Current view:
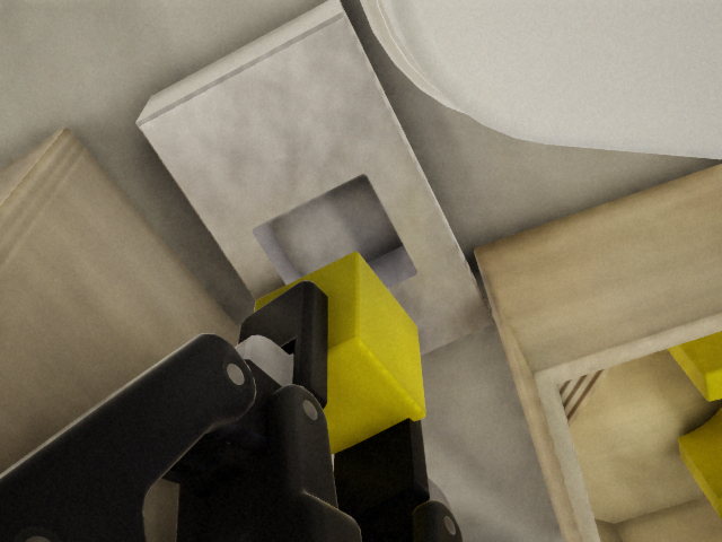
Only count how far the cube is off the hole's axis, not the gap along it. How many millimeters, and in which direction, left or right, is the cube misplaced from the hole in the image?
1.5 mm, left

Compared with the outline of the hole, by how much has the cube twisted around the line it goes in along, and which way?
Anticlockwise, 6°.

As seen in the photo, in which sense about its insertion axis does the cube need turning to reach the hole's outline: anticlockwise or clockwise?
clockwise

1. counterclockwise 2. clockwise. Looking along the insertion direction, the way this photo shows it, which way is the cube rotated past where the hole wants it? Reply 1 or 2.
1

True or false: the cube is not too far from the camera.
False

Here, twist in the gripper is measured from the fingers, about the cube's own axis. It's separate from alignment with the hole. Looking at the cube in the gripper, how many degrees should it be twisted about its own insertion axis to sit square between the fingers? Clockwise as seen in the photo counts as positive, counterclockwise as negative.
-6°

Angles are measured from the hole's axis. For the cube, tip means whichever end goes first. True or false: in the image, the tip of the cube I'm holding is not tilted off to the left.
True

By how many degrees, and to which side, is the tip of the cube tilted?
5° to the right

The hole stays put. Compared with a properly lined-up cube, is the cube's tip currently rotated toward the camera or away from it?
The tip is rotated 11° toward the camera.
